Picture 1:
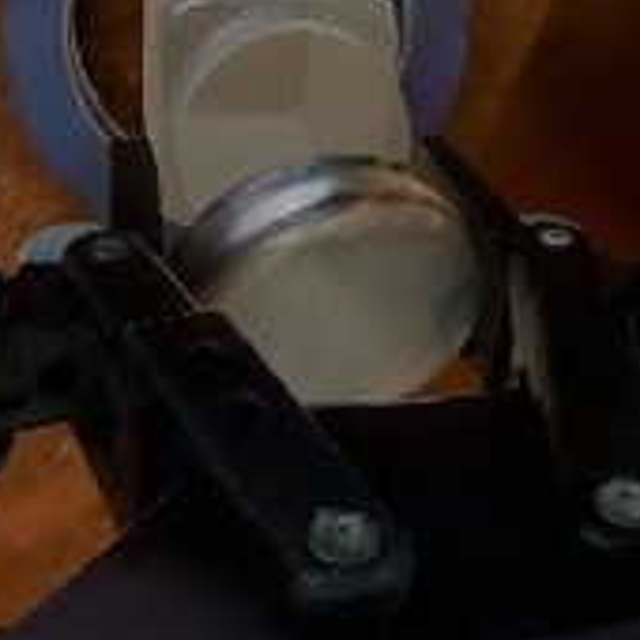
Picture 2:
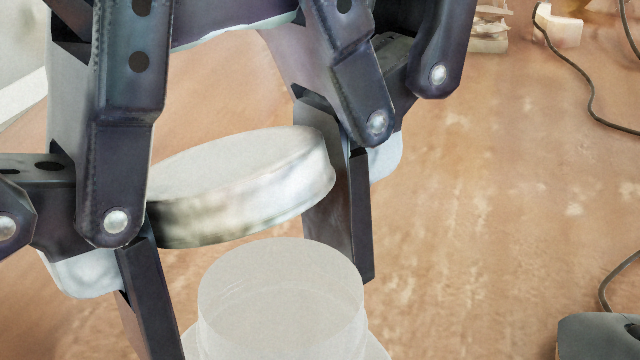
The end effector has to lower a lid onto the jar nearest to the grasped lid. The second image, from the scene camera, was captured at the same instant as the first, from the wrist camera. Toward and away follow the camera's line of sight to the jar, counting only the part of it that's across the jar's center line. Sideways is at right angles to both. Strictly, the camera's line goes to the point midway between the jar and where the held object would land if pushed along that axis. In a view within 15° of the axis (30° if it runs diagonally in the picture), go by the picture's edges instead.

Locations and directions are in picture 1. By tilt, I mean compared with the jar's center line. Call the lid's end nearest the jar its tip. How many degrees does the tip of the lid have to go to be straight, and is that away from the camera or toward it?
19°, away from the camera
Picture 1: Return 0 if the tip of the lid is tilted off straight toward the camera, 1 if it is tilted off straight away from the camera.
0
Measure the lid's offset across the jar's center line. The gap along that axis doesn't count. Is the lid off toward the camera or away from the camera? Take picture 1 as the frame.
away from the camera
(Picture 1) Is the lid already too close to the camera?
No
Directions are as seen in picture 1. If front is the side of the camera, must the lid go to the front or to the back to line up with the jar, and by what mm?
To the front, 14.0 mm.
